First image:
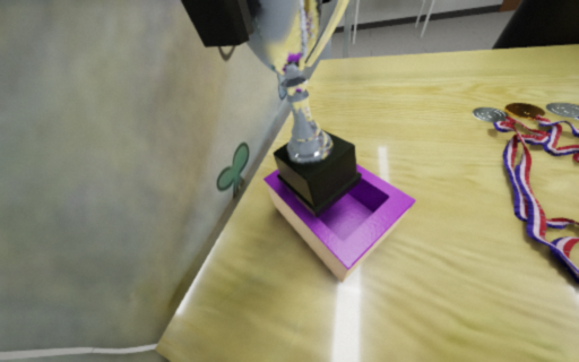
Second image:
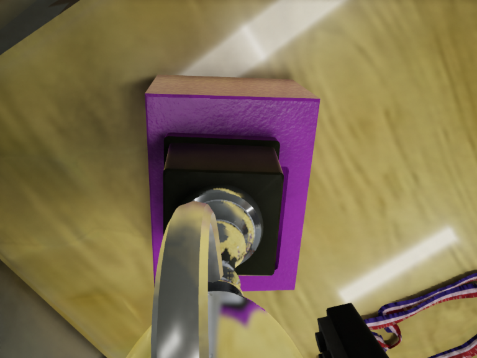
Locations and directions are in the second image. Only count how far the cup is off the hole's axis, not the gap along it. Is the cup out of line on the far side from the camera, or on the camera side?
On the camera side, 19 mm.
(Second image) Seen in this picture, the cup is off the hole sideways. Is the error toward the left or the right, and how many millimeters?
Toward the left, 2 mm
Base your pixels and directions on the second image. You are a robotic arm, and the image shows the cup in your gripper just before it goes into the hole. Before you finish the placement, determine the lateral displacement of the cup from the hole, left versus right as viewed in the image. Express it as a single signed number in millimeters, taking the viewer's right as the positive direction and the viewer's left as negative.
-2 mm
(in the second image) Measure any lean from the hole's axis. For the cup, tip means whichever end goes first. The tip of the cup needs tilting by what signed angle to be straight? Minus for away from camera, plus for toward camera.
+5.4°
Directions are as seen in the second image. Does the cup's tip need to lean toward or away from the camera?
It needs to lean toward the camera.
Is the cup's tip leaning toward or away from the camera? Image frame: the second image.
It's leaning away from the camera.
